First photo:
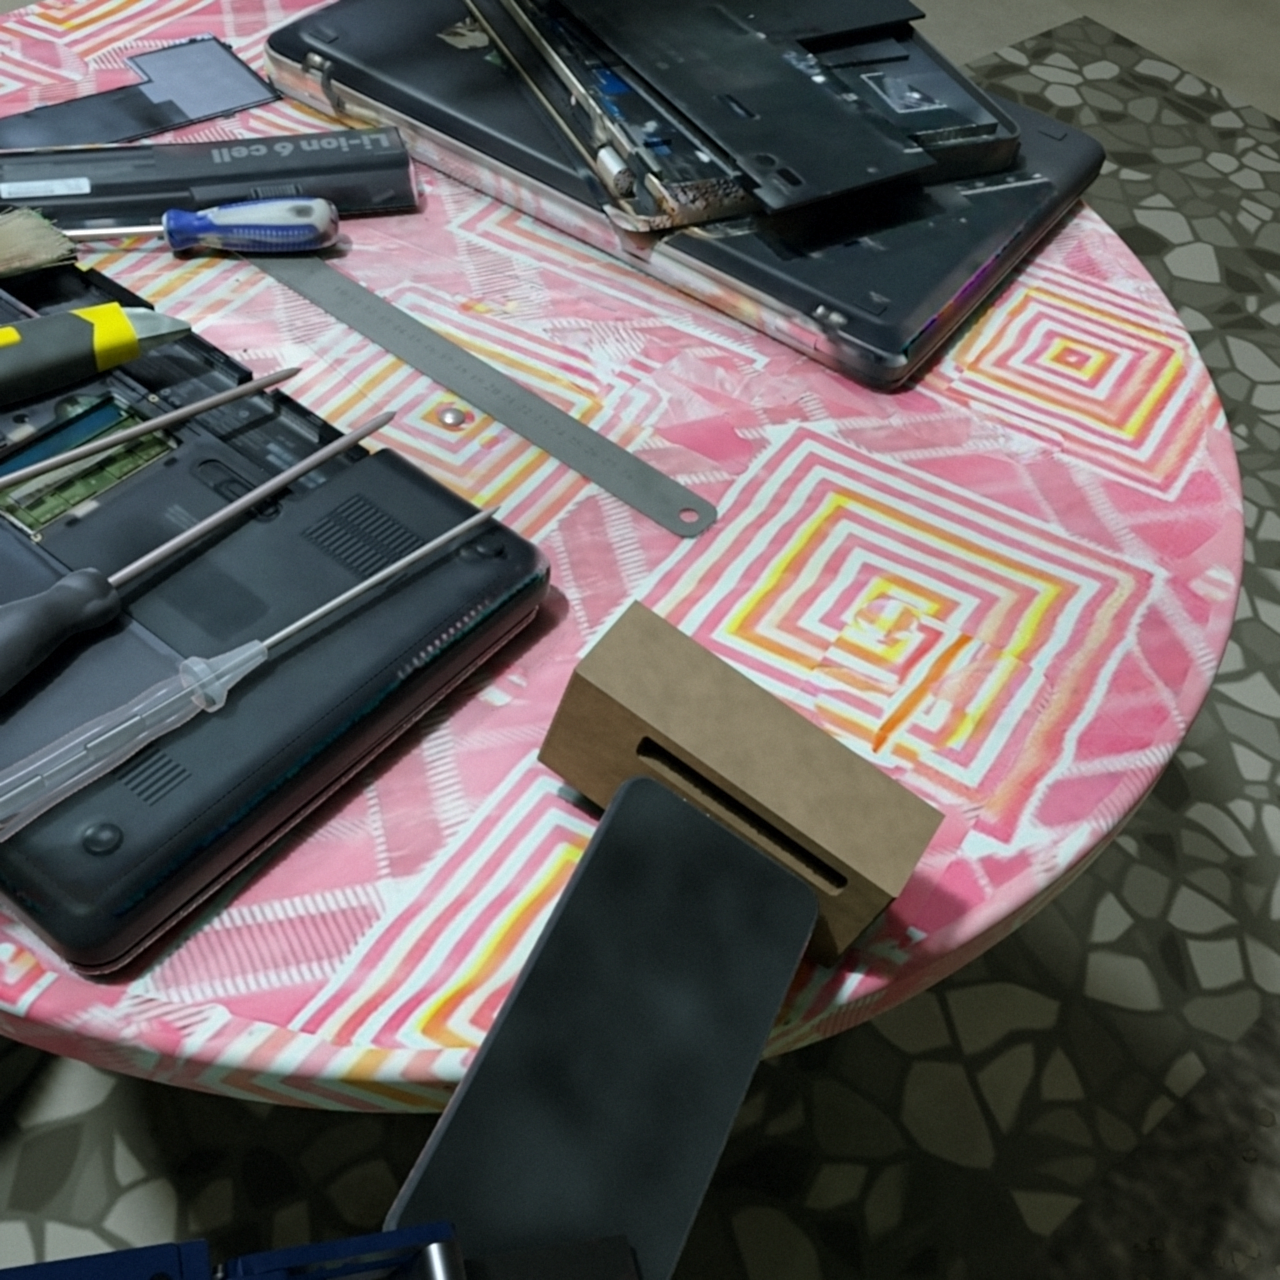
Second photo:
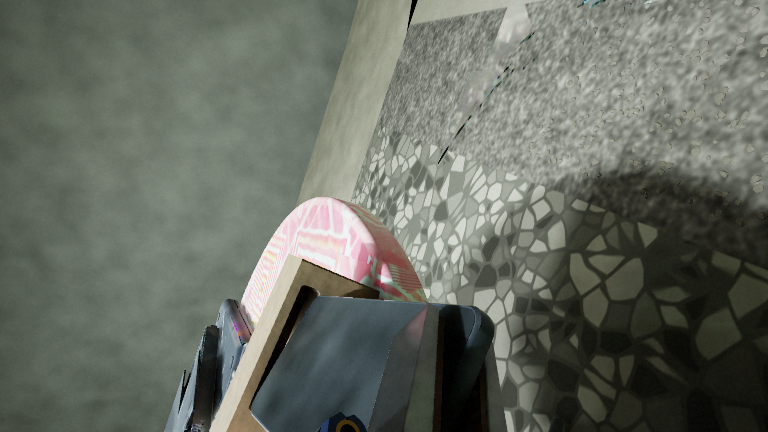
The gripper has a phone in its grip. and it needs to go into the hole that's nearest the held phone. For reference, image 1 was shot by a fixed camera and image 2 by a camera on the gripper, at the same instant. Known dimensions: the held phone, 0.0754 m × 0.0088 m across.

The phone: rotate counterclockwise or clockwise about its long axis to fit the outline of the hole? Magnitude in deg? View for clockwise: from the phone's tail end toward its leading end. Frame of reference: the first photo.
counterclockwise, 10.7 deg

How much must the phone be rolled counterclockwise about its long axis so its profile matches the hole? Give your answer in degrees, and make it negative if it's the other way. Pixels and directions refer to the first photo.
10.7

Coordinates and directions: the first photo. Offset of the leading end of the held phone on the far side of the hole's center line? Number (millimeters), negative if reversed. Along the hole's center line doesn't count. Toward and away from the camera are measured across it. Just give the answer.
0.0

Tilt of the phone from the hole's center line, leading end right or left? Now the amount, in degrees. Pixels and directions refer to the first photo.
left, 8.7 deg

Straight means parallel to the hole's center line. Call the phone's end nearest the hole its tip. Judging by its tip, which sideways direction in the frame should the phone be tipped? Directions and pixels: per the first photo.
Right
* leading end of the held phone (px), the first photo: x=727, y=833
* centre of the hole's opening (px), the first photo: x=739, y=816
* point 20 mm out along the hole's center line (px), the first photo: x=708, y=859
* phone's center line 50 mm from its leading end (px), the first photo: x=666, y=962
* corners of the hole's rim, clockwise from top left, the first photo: x=644, y=733, x=851, y=880, x=835, y=898, x=633, y=754
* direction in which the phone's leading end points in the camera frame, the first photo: [0.40, -0.68, 0.61]
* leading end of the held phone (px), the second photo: x=288, y=352
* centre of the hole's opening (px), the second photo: x=285, y=348
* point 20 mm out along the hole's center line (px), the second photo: x=293, y=358
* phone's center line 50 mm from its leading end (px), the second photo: x=317, y=365
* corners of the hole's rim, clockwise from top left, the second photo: x=302, y=283, x=321, y=291, x=267, y=416, x=247, y=410
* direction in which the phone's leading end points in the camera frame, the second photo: [-0.47, 0.13, 0.88]
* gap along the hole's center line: 8.3 mm
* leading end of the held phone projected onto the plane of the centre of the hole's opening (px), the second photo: x=285, y=348
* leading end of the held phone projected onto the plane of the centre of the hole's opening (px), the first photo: x=739, y=816

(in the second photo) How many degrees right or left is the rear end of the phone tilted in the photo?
3.7° right.

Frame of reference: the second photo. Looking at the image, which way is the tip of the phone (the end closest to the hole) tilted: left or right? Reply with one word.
left
